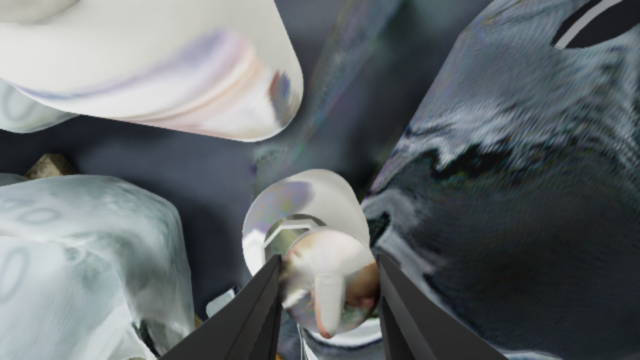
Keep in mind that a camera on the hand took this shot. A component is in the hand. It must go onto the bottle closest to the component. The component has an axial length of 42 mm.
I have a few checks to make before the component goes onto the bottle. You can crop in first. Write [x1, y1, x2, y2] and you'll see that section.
[180, 100, 440, 360]
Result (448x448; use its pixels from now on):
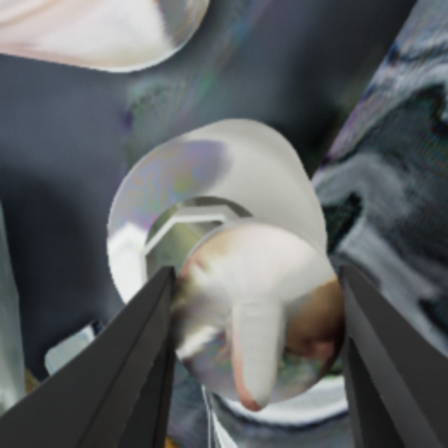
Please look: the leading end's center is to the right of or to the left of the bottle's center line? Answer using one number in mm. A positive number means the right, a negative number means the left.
13.8
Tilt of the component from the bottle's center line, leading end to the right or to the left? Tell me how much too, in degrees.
0 degrees
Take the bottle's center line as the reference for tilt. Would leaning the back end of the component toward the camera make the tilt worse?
Yes
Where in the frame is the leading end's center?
[257, 294]
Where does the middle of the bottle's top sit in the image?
[201, 276]
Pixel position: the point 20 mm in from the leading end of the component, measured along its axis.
[256, 333]
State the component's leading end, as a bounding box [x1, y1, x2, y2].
[178, 216, 337, 371]
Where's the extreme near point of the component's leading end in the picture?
[273, 217]
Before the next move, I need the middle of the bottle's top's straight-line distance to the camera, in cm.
12.2 cm
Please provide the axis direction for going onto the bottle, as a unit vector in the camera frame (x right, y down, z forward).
[0.06, -0.08, 1.00]
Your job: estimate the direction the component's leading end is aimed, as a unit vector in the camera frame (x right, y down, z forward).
[0.04, -0.05, 1.00]
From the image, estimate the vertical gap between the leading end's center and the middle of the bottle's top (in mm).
2.8
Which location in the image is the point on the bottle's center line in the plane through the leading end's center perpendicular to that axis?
[199, 280]
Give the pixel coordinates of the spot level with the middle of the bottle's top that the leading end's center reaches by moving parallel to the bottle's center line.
[257, 290]
